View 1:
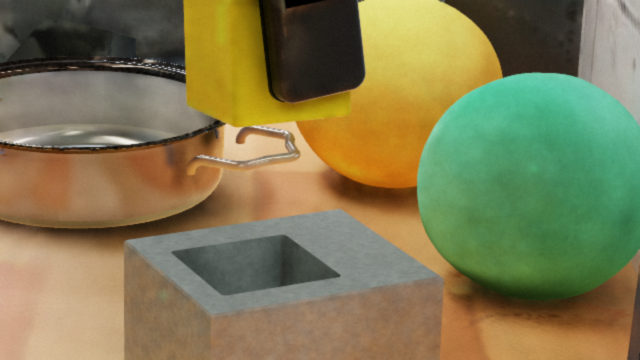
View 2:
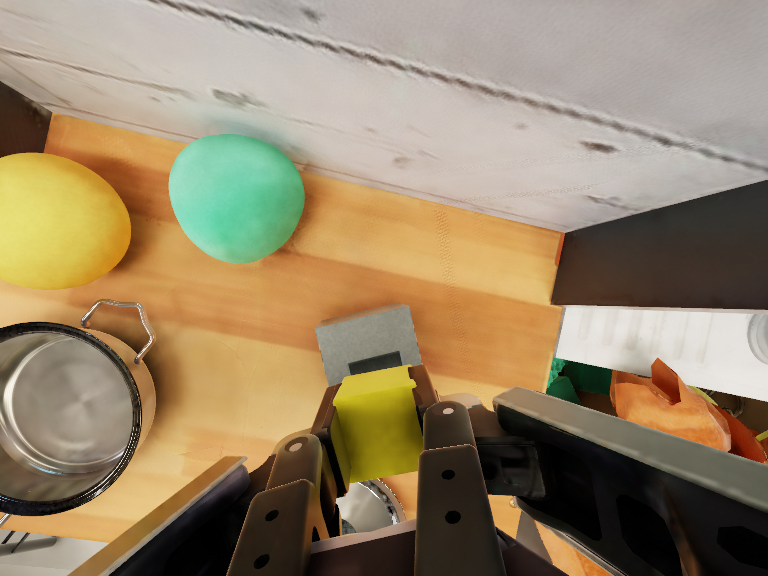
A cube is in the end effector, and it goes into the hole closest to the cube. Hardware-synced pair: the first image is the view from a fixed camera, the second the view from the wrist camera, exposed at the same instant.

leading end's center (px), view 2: (384, 403)
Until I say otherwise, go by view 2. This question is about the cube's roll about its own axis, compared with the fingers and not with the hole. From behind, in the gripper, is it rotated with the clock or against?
with
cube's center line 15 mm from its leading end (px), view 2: (383, 418)
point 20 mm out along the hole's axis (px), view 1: (256, 183)
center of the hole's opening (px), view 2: (380, 384)
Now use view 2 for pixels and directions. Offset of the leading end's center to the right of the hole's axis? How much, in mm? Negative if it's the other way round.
-0.8
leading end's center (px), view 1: (267, 111)
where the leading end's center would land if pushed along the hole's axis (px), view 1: (264, 260)
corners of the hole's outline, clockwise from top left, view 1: (169, 251), (284, 234), (342, 276), (222, 296)
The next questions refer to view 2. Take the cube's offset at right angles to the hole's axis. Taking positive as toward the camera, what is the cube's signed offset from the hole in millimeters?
+3.0 mm
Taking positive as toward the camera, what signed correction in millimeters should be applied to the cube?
-3.0 mm
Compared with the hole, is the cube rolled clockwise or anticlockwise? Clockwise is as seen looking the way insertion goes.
clockwise
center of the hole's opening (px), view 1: (254, 263)
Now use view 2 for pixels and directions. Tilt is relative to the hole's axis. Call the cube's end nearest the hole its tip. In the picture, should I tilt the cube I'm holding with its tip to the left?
Yes
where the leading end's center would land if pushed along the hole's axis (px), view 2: (377, 379)
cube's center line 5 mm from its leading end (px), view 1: (267, 90)
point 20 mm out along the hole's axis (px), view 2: (384, 396)
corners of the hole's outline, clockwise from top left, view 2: (345, 363), (402, 349), (414, 405), (358, 419)
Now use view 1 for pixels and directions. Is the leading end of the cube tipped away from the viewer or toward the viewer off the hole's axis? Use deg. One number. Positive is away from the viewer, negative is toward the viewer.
-6
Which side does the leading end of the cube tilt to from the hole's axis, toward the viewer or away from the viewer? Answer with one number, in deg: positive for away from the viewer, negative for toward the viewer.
-6
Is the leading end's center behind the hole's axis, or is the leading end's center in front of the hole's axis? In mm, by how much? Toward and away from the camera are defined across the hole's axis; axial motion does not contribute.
2.1 mm behind
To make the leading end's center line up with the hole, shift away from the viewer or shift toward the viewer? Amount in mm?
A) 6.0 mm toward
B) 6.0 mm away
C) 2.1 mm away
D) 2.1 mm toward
D
